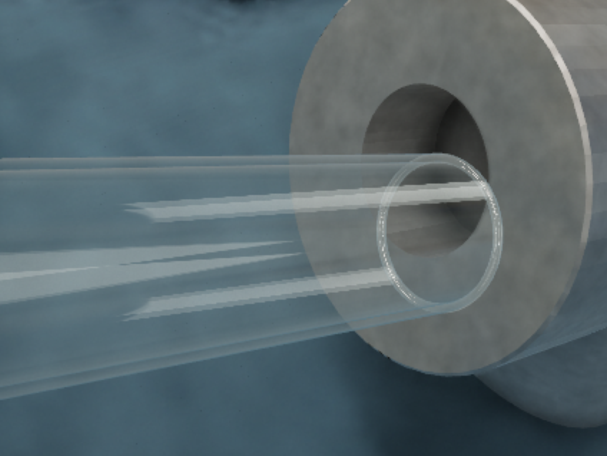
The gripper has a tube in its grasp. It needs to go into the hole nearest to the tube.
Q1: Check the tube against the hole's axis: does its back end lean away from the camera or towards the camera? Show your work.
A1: If it were straight, the tube would be seen about 43° from end-on
It's seen about 39° from end-on
Its back end leans 43 - 39 = 4° towards the camera, so its leading end points away from the camera
Answer: towards

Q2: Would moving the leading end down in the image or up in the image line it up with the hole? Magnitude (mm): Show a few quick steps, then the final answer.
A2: Leading end at (440, 232), hole at (422, 170)
Gap along the axis ≈ 3.6 mm
Pushed straight in, it lands at (459, 228)
Its miss has a component of 63.4 px down in the image
Scale that way ≈ 7.62 px/mm
Offset = 63.4 / 7.62 = 8.3 mm
Answer: up, 8.3 mm

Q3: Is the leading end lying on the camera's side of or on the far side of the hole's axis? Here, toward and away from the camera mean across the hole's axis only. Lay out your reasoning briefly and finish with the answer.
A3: Leading end at (440, 232), hole at (422, 170)
Gap along the axis ≈ 3.6 mm
Pushed straight in, it lands at (459, 228)
Its miss has a component of 28.4 px towards the camera
Scale that way ≈ 5.59 px/mm
Offset = 28.4 / 5.59 = 5.1 mm
Answer: camera's side

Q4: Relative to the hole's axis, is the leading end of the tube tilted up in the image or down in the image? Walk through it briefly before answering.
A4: Leading end at (440, 232)
50 mm back along its center line: (100, 266)
If it were straight, that would be at (79, 303)
The difference has a component of 32.9 px up in the image
At about 10.93 px/mm, that's 32.9 / 10.93 = 3.0 mm
Its back end leans asin(3.0 / 50) = 3° that way, so its leading end points down in the image
Answer: down
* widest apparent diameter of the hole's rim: 174 px
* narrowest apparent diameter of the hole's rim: 126 px
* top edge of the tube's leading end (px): (432, 153)
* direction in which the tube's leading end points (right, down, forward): [0.55, 0.07, 0.84]
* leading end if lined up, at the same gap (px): (403, 172)
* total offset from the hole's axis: 9.7 mm
